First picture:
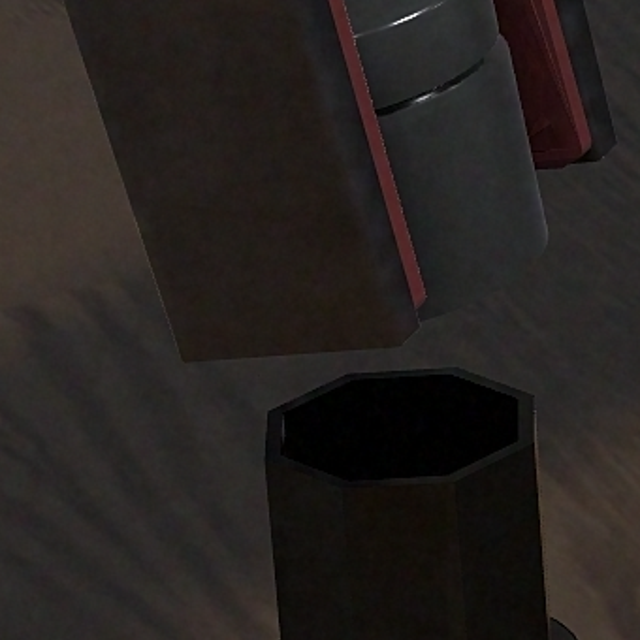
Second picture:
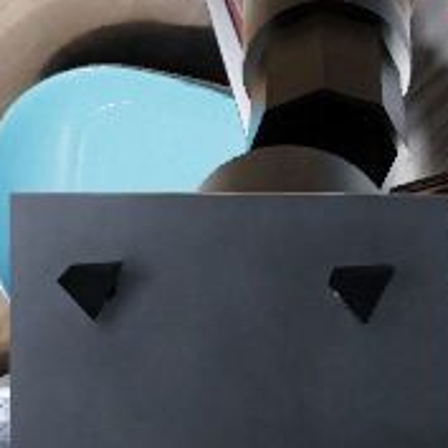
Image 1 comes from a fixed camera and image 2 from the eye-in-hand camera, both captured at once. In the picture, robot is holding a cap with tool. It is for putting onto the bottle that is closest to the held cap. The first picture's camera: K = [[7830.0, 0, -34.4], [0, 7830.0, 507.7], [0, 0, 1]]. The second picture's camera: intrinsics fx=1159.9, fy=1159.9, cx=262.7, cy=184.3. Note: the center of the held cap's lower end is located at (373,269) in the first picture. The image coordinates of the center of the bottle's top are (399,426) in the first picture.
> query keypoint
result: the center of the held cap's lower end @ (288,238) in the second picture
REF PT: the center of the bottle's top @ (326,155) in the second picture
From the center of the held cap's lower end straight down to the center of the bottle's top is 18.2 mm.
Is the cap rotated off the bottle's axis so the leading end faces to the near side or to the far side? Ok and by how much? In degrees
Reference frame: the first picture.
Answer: 3.4° to the near side

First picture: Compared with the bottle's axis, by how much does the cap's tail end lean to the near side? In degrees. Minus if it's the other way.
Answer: -3.4
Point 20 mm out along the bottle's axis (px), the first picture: (382,221)

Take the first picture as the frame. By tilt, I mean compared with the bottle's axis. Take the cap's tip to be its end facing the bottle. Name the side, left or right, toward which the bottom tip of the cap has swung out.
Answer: right
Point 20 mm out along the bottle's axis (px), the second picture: (327,236)
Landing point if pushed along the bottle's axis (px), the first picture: (389,455)

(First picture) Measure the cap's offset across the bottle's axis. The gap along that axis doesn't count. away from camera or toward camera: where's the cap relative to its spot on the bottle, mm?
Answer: toward camera, 6 mm
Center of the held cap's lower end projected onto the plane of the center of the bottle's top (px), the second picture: (290,164)
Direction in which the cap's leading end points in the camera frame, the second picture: [0.05, -0.50, 0.87]

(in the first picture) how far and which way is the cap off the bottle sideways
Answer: 1 mm left

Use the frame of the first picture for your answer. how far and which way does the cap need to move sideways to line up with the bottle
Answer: 1 mm right

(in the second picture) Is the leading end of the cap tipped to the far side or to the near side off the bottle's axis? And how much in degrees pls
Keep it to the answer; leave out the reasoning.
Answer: 7.9° to the far side

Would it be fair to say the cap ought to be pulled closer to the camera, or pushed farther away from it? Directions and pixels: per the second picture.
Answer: pulled

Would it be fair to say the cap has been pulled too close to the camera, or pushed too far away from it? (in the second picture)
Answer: pushed
